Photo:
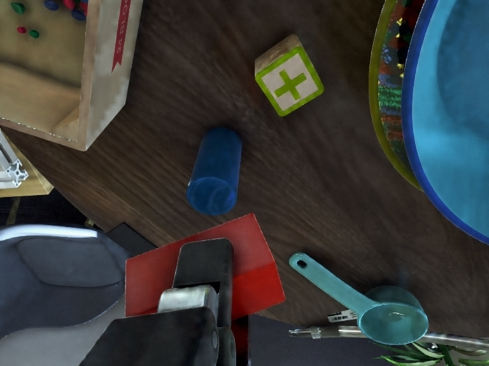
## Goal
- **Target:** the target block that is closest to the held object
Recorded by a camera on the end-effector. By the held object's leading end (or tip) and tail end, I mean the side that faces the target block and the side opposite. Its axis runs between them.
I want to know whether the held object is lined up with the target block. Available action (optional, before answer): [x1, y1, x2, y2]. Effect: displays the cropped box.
[80, 126, 320, 366]
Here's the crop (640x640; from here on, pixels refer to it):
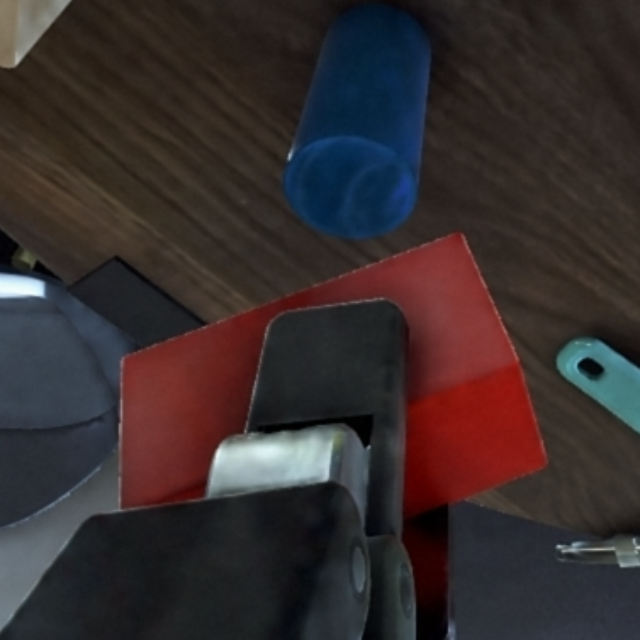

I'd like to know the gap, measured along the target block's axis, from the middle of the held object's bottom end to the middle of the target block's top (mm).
43.7 mm

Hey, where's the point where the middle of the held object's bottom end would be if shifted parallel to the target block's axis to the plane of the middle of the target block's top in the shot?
[349, 189]

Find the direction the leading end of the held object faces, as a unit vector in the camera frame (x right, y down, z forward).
[-0.27, -0.57, 0.78]

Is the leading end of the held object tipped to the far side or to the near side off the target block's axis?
far side

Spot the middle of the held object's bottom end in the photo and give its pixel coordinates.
[320, 344]

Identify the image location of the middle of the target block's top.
[349, 190]

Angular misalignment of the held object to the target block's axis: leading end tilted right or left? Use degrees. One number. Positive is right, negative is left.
-17

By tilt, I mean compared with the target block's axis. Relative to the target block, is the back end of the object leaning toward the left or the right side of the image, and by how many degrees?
Toward the right side, 17 degrees

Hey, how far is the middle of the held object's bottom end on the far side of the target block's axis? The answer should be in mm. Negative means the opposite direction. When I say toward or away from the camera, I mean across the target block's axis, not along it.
-0.2

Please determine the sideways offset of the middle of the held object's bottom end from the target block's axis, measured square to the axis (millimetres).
0.2 mm
